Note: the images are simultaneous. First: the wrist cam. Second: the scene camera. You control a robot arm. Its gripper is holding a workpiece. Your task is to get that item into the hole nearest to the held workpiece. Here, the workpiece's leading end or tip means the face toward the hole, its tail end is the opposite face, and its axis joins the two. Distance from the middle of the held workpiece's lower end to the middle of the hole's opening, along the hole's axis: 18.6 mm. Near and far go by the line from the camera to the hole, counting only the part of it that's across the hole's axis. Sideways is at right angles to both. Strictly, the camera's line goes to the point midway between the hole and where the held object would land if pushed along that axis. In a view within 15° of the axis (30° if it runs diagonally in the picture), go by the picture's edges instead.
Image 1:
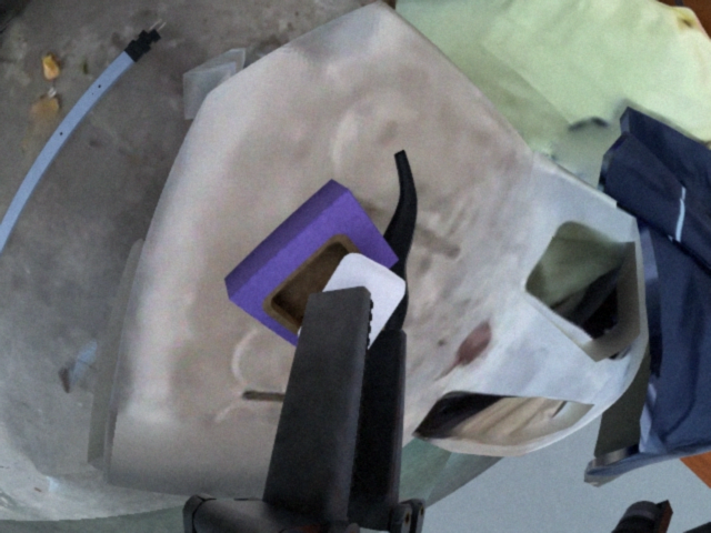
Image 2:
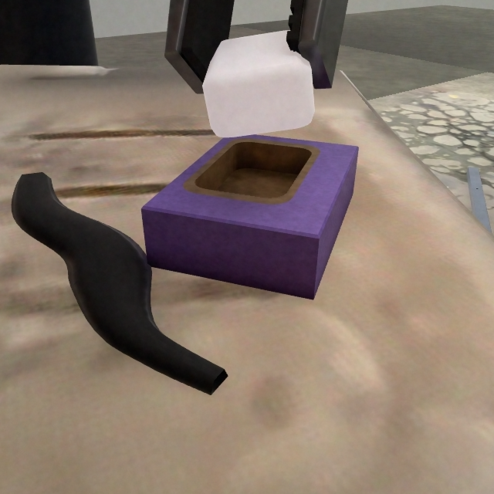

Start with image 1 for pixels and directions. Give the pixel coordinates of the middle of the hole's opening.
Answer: (319, 288)

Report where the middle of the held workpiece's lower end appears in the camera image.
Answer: (340, 301)

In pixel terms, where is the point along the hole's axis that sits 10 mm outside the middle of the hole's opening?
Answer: (328, 300)

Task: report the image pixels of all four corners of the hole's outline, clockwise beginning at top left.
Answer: (265, 303), (337, 237), (369, 274), (304, 333)

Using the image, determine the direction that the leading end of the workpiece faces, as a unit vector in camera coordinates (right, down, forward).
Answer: [-0.58, -0.45, 0.68]

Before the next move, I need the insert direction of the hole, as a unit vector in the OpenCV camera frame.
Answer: [-0.44, -0.46, 0.77]

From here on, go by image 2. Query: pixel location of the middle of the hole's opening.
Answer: (257, 166)

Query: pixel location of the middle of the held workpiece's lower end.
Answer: (263, 109)

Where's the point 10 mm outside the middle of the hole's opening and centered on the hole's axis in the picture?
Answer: (257, 134)

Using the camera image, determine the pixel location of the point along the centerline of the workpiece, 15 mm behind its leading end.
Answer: (255, 53)

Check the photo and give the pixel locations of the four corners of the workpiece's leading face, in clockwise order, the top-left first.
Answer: (223, 93), (303, 82), (314, 129), (213, 143)

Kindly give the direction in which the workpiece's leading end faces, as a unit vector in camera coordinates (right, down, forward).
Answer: [0.15, 0.82, 0.56]

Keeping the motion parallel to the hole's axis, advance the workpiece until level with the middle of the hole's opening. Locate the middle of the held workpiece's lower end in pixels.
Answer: (262, 172)

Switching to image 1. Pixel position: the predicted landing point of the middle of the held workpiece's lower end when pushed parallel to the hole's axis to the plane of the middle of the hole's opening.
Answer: (323, 278)

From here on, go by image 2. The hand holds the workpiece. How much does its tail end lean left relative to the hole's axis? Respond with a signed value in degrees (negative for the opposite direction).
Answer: 9

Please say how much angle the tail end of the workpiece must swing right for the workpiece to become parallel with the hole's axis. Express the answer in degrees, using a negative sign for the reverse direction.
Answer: 9

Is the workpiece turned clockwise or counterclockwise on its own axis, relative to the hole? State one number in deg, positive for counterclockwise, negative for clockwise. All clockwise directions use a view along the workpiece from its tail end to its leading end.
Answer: 17

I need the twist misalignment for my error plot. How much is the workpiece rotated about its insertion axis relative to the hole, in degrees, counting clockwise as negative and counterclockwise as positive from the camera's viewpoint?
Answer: 17°

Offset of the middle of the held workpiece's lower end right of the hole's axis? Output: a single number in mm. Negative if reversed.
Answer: 2

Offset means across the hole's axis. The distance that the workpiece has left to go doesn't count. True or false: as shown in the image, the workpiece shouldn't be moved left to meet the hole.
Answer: False

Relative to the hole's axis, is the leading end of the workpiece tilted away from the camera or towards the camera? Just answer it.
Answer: away

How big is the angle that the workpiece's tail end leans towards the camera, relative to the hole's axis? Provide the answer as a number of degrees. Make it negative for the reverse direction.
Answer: 4

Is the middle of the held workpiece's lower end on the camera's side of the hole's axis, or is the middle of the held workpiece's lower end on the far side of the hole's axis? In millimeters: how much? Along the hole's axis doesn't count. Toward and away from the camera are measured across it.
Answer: camera's side, 5 mm

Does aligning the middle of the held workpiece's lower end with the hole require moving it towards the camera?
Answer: no

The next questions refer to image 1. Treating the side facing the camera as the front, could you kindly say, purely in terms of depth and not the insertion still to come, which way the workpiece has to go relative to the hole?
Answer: Toward the back

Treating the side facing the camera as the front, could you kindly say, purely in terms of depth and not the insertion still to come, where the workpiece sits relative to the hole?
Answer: In front of it
